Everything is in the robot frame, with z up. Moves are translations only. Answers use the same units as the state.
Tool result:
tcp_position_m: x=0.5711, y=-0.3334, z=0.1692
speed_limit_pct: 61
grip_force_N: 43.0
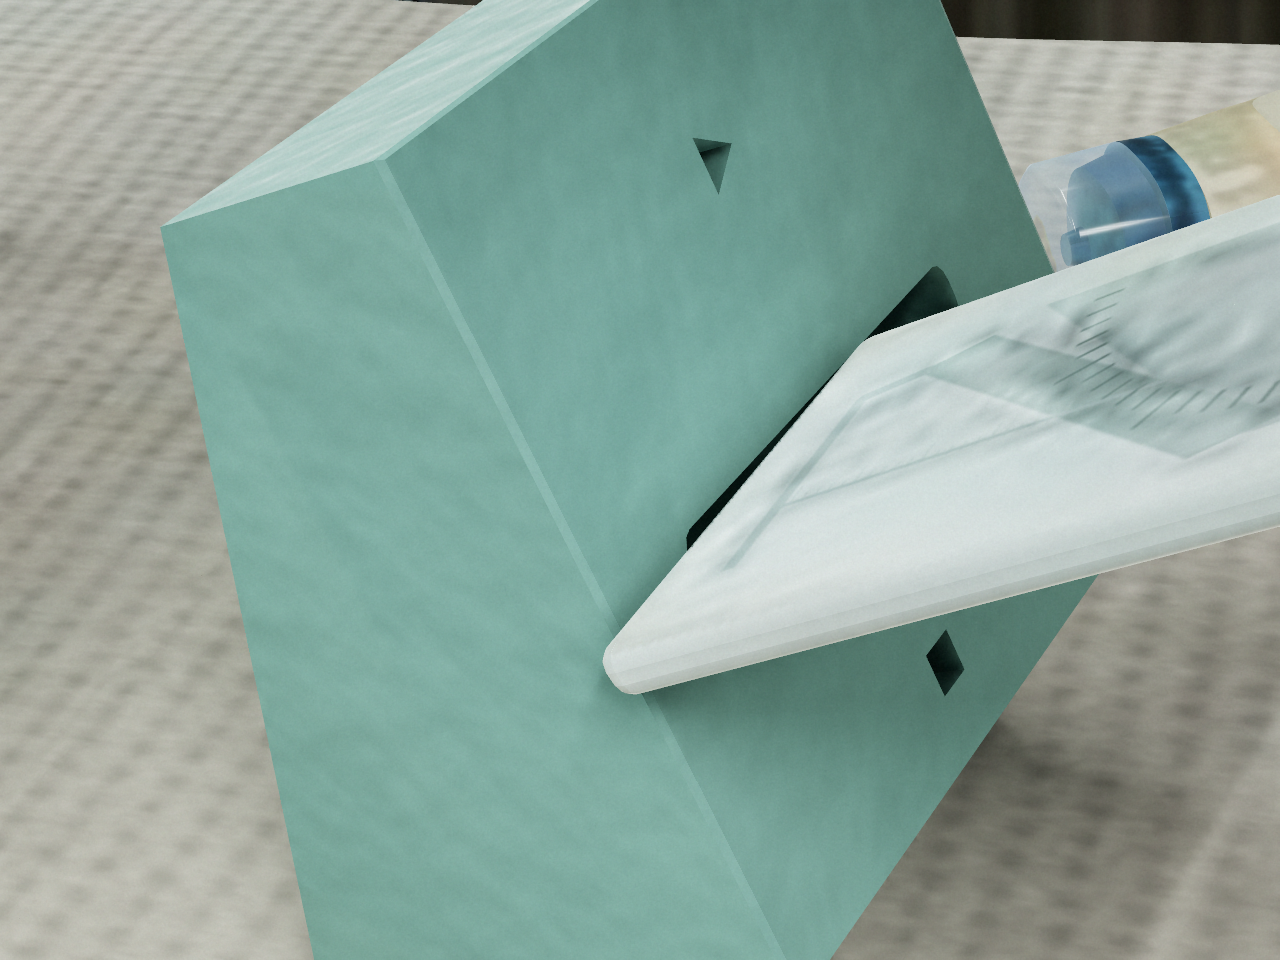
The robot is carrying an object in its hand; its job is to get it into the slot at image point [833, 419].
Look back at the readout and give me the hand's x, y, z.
x=0.5711, y=-0.3334, z=0.1692

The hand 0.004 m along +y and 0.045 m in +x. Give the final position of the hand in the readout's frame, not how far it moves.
x=0.6161, y=-0.3294, z=0.1692
